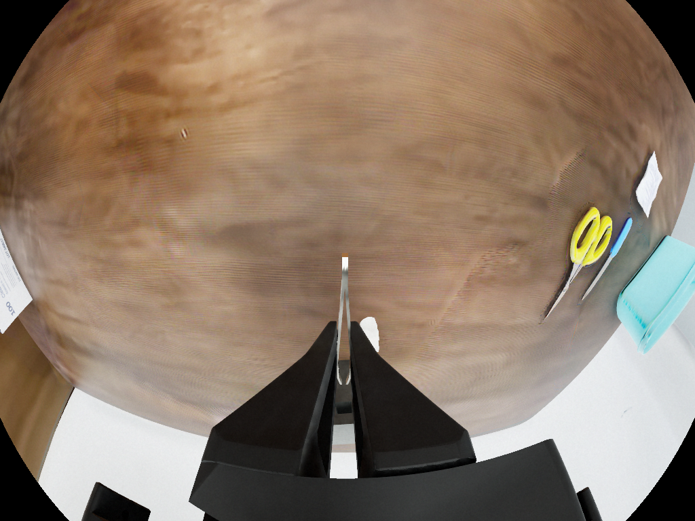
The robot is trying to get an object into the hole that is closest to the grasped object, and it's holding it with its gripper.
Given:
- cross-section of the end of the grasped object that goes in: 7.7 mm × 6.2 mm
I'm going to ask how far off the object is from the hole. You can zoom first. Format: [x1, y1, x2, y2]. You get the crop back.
[280, 320, 380, 420]
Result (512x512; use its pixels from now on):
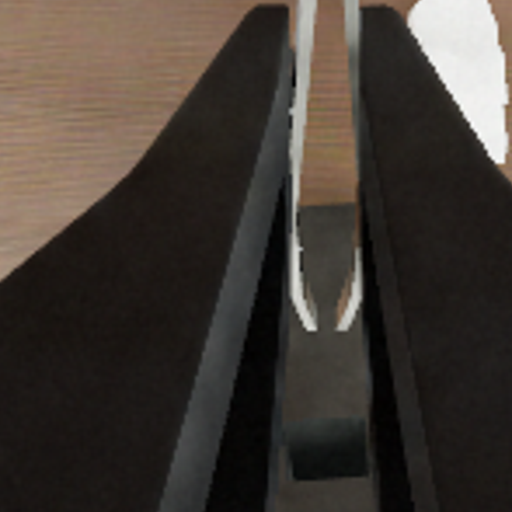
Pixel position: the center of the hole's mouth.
(325, 448)
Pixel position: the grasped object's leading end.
(326, 319)
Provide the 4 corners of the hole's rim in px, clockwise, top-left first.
(282, 420), (363, 415), (369, 476), (285, 481)
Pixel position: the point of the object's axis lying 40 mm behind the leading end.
(327, 88)
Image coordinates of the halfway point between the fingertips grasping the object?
(324, 58)
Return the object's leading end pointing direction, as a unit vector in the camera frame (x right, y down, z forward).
[-0.01, 0.83, 0.56]
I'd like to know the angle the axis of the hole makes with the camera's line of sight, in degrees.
25.0°
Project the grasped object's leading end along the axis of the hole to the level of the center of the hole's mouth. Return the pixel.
(342, 459)
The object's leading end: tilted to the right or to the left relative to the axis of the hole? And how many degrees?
Left, 3.0°
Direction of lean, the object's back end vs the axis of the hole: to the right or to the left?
Right
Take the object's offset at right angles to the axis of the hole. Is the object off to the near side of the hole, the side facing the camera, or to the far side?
near
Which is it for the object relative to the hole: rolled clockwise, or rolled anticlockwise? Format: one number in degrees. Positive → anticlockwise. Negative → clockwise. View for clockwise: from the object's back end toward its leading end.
-2.4
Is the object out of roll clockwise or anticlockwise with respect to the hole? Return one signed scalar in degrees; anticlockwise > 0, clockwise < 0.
-2.4
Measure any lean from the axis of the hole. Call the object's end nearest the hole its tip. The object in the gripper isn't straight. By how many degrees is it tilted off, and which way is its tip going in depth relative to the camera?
1.5°, tip away from the camera
